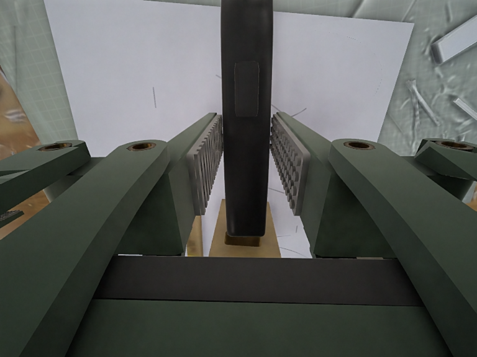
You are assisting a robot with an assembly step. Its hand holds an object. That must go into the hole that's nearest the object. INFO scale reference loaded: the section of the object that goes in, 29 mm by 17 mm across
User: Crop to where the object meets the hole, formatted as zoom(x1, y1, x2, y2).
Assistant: zoom(190, 100, 380, 290)
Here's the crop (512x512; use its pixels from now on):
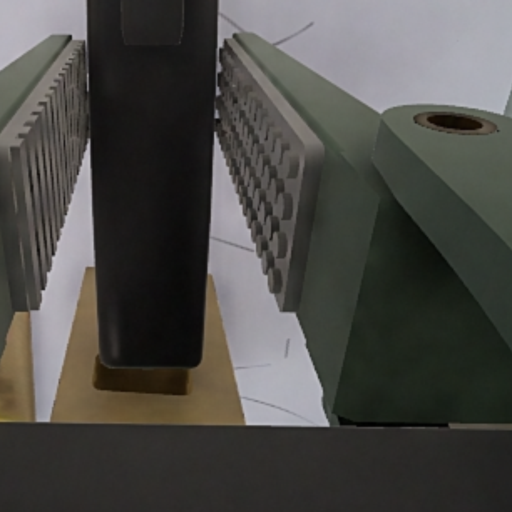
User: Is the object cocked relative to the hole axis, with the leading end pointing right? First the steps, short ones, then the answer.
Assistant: Leading end at [150, 350]
50 mm back along its center line: [151, 195]
If it were straight, that would be at [163, 189]
The difference has a component of 12.1 px left
At about 3.97 px/mm, that's 12.1 / 3.97 = 3.0 mm
Its back end leans asin(3.0 / 50) = 3° that way, so its leading end points right
Answer: Yes
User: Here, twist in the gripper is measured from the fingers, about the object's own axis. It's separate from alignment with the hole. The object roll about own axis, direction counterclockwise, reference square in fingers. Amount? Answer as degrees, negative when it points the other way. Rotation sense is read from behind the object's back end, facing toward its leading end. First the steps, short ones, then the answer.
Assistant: Across its leading end, its midline runs from [102, 350] to [199, 350]
Square in the fingers, that would run from [102, 350] to [199, 350]
So it's rolled about 0°
Answer: 0
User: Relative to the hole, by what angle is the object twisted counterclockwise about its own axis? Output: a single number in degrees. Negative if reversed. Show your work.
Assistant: Across its leading end, its midline runs from [102, 350] to [199, 350]
Matched to the hole, that would run from [102, 350] to [199, 351]
So it's rolled about 0°
Answer: 0
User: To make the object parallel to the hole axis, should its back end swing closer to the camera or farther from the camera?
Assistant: Farther
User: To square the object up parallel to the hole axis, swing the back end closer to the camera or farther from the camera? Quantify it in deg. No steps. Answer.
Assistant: Farther, 5°
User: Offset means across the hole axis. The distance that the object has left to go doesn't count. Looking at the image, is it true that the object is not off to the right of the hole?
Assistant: No
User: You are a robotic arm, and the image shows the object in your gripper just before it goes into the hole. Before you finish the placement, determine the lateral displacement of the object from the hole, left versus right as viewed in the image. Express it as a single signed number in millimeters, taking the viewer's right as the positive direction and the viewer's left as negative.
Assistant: +1.9 mm
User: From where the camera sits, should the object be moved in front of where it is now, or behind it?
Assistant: behind
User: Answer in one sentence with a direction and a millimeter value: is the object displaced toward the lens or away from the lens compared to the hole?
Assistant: It is displaced 1.5 mm toward the lens.
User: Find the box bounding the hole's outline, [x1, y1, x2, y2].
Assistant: [90, 351, 194, 396]
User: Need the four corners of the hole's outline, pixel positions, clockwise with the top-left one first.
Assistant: [96, 351], [189, 357], [194, 396], [90, 389]
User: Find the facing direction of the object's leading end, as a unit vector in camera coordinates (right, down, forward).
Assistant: [0.02, 0.89, 0.45]
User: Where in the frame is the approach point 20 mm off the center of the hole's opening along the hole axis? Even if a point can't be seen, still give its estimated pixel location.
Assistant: [146, 316]
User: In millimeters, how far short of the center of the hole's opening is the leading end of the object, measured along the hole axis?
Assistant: 9.5 mm
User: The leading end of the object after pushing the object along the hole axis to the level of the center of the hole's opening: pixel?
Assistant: [148, 376]
